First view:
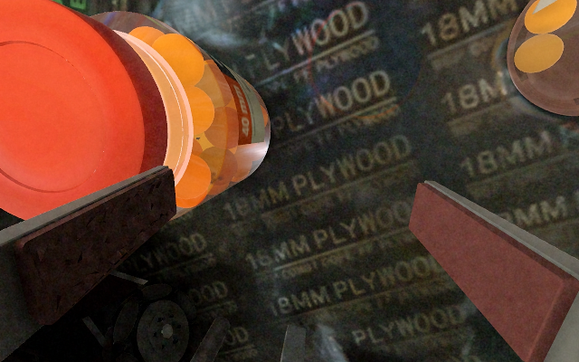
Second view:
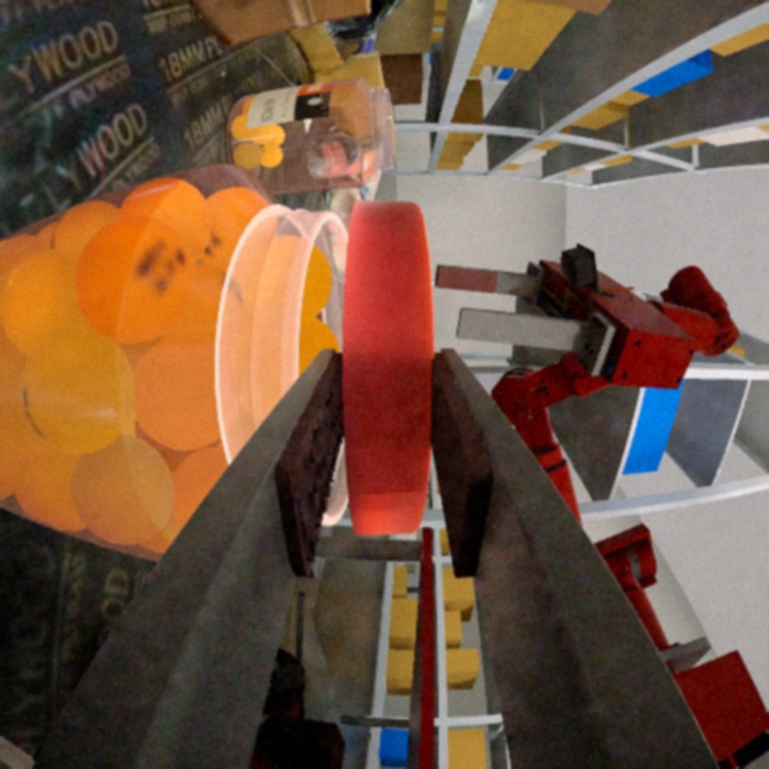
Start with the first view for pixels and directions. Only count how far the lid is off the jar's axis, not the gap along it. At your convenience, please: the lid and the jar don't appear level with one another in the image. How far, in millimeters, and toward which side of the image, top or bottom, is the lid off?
Toward the top, 1 mm

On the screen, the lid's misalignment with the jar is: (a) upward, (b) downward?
(a) upward

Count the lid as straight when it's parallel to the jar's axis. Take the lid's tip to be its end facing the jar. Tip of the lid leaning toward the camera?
No

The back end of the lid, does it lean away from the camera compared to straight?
No

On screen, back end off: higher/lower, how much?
Lower, 2°

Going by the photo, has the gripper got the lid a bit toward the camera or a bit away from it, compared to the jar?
A bit away from the camera, 2 mm.
